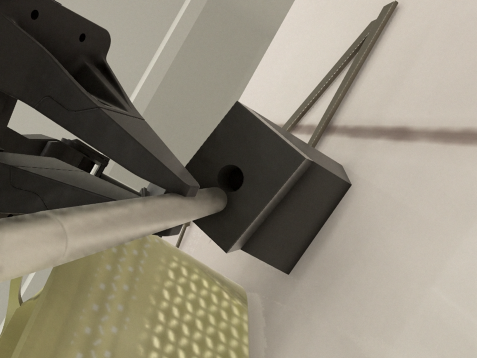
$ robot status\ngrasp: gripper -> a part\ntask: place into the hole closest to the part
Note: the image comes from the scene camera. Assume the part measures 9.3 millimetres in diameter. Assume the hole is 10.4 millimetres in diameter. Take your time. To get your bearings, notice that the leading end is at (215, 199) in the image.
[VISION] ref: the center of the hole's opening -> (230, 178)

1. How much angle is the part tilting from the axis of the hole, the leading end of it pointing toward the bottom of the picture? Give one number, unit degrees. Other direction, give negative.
-3

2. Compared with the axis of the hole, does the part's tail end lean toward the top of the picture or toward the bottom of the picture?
down

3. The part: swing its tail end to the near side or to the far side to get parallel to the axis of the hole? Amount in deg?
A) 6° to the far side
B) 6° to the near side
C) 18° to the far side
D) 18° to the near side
A

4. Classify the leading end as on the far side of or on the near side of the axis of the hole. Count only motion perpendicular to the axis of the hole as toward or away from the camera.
far side

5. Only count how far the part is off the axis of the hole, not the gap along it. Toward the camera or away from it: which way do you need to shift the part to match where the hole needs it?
Toward

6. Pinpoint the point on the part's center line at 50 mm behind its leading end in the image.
(172, 209)

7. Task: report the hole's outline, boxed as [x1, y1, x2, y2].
[217, 164, 243, 192]

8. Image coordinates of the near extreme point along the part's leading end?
(228, 200)

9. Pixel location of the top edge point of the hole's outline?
(231, 164)

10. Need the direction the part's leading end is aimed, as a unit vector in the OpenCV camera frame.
[0.20, -0.02, 0.98]

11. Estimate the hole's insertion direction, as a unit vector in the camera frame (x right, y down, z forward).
[0.30, 0.04, 0.95]

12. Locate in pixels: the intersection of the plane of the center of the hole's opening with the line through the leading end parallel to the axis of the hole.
(220, 199)
